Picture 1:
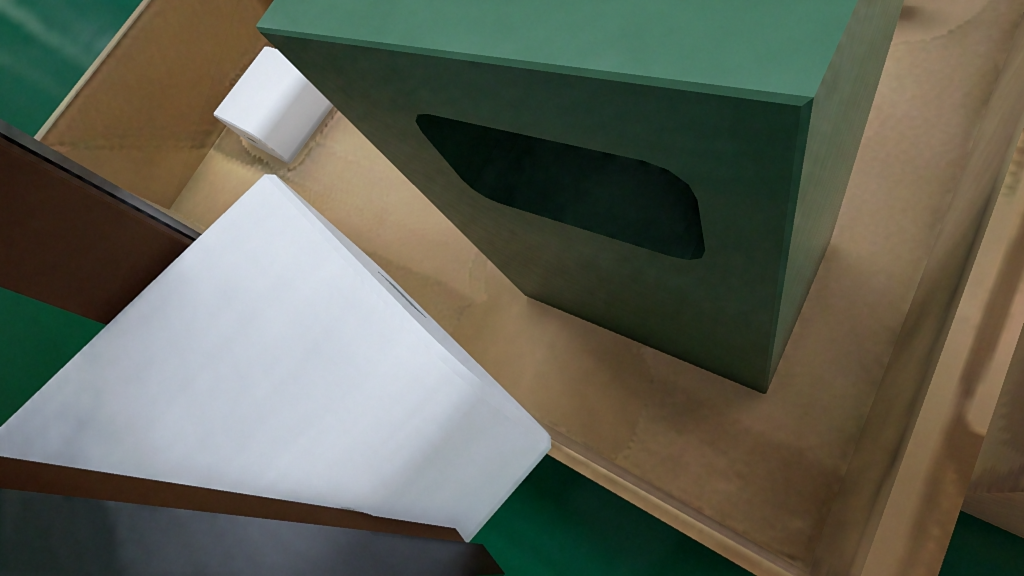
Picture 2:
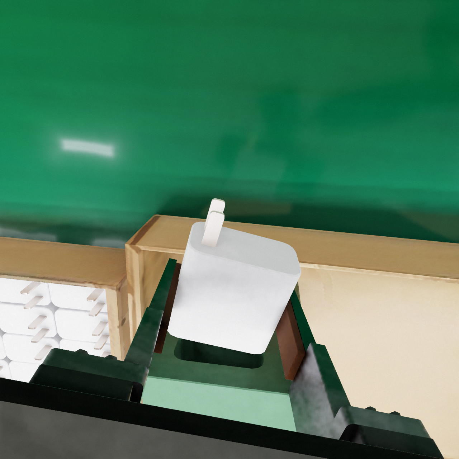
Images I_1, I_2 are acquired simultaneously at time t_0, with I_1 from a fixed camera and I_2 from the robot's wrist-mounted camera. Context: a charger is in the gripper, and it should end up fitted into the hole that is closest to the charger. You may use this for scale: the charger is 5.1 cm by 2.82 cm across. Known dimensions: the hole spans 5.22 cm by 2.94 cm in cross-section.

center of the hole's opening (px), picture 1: (553, 187)
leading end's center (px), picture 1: (401, 293)
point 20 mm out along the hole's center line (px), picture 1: (498, 287)
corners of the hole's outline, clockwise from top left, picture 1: (401, 107), (693, 171), (708, 268), (475, 196)
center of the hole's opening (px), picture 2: (220, 346)
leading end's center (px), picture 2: (216, 326)
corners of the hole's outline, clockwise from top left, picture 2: (183, 326), (264, 336), (263, 370), (170, 358)
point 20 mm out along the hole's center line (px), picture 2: (221, 318)
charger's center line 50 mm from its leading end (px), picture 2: (246, 245)
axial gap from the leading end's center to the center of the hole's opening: 30 mm
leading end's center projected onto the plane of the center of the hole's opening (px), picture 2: (215, 371)
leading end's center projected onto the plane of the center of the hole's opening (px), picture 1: (507, 109)
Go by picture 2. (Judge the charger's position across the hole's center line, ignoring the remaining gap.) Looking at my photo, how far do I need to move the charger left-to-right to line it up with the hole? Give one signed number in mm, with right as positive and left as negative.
+2 mm
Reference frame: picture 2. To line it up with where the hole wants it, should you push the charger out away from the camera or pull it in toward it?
Push out
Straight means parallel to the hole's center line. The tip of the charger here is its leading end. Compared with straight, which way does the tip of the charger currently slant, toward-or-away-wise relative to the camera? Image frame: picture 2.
Away from the camera
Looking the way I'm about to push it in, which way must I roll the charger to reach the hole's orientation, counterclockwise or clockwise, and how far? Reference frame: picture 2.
Clockwise, 7.2°.
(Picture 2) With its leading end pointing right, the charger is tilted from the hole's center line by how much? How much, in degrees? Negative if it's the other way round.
-13.4
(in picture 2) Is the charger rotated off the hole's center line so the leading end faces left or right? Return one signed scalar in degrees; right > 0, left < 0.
-13.4
